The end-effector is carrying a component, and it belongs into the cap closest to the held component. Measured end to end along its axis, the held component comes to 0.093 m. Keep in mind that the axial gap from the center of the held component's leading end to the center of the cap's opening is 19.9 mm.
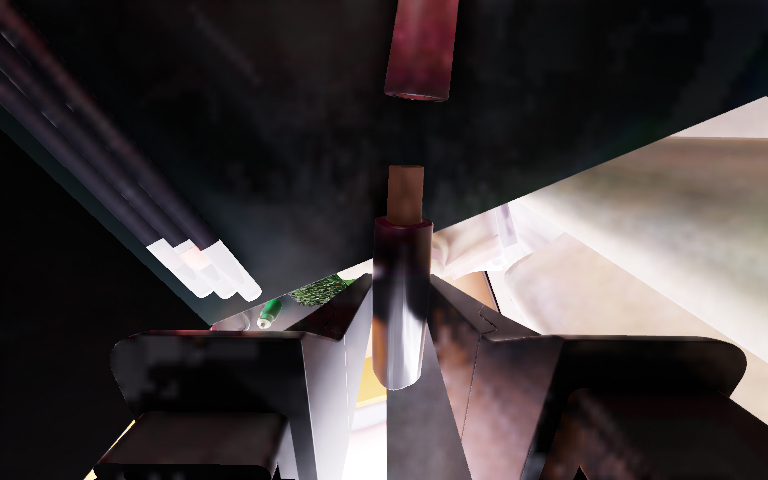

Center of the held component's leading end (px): x=406, y=165
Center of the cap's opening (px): x=415, y=97
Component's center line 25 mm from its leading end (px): x=403, y=235
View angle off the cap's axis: 85.4 degrees
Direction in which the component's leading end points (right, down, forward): [0.02, -0.93, -0.36]
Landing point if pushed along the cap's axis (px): x=416, y=97

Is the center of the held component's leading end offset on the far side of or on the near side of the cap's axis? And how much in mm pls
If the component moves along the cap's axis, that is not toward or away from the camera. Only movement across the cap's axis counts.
Can't tell exactly from this view: probably between 12 mm to the near side and 2 mm to the far side. I'd look again from closer, or from another side.

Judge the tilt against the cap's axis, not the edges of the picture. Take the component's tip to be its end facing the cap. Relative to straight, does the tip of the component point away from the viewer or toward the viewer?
away

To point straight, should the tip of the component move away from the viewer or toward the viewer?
toward

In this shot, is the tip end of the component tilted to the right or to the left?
It's tilted to the left.

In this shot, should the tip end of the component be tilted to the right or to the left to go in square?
It should be tilted to the right.
